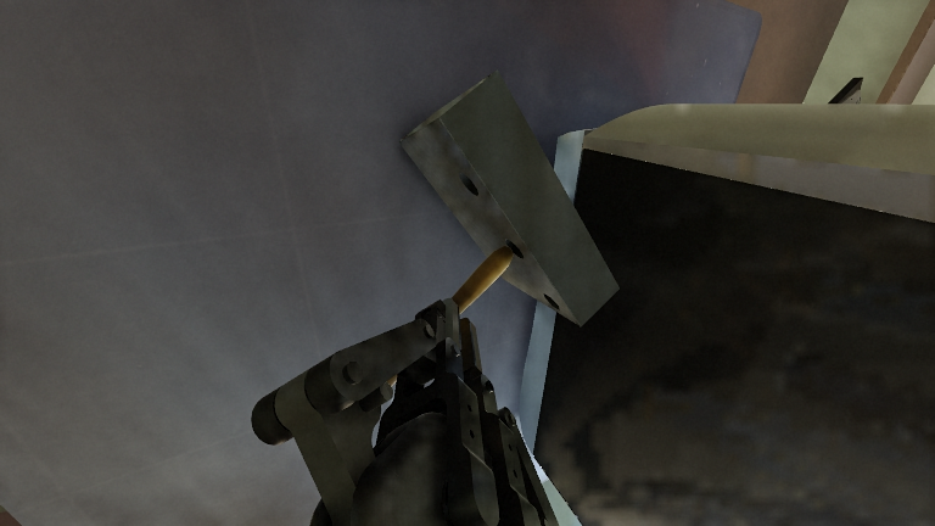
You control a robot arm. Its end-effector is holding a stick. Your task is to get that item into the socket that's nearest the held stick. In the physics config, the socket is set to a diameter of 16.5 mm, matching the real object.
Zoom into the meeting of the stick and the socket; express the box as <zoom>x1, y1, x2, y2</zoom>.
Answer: <zoom>430, 200, 560, 330</zoom>
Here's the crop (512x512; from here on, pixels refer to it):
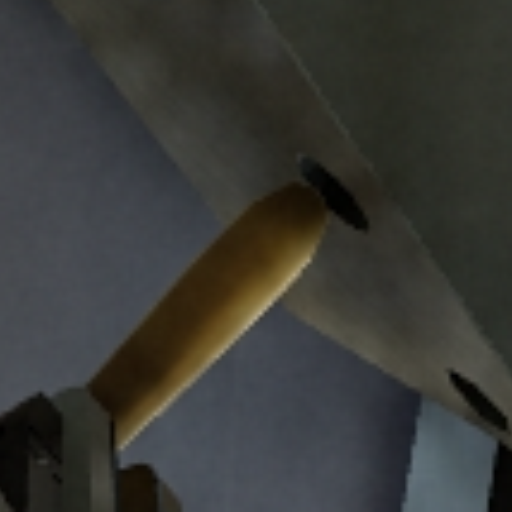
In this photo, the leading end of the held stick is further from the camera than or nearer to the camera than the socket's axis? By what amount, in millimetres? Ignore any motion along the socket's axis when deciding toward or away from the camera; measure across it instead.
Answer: Can't tell exactly from this view: somewhere between 10 mm nearer and 3 mm further. I'd look again from closer, or from another side.
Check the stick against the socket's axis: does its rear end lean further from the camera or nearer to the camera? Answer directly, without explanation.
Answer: Nearer
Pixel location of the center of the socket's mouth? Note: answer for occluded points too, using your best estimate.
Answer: x=332, y=194
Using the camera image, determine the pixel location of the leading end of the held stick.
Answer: x=315, y=194
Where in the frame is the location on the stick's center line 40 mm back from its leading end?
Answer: x=148, y=369
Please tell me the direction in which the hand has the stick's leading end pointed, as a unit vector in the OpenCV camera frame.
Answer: [0.67, -0.67, 0.33]
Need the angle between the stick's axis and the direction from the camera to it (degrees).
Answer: 64°
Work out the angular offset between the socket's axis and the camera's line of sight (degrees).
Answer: 75°
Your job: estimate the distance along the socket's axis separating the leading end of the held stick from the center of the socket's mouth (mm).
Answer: 2 mm
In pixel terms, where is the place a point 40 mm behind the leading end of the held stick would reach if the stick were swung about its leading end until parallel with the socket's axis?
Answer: x=130, y=363
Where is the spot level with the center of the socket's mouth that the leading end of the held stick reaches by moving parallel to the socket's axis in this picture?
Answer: x=324, y=185
